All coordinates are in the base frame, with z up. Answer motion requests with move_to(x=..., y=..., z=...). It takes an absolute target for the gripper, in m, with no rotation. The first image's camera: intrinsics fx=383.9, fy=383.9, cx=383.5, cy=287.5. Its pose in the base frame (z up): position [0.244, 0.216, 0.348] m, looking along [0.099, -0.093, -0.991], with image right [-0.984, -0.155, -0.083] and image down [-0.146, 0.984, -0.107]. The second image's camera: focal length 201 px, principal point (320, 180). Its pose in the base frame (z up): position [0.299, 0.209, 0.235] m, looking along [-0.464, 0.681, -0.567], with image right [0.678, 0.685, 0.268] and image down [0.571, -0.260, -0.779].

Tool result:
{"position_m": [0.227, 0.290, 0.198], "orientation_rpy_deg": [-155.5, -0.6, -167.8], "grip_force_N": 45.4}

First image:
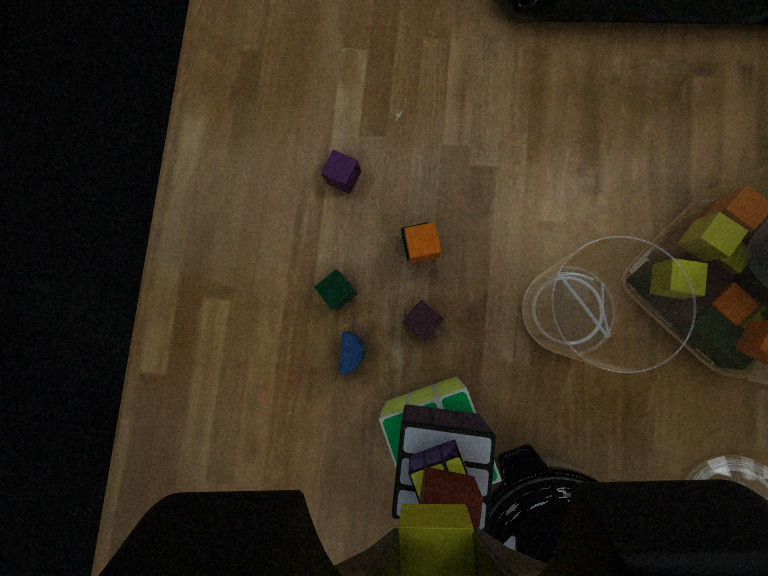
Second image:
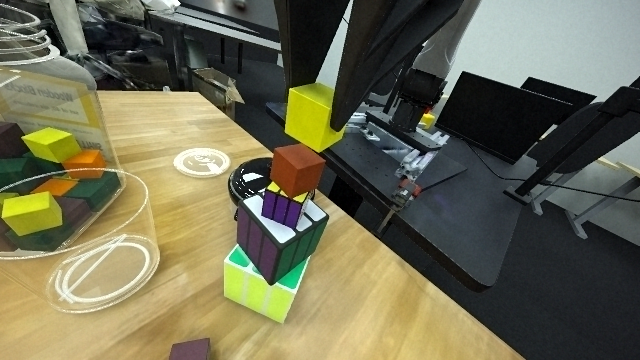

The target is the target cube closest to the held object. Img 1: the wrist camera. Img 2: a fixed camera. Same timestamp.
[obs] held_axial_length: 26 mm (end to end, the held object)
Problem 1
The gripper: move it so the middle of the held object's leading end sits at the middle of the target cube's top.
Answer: move_to(x=0.220, y=0.291, z=0.180)
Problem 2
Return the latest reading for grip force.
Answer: 45.4 N
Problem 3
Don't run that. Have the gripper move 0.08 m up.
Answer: move_to(x=0.227, y=0.290, z=0.278)
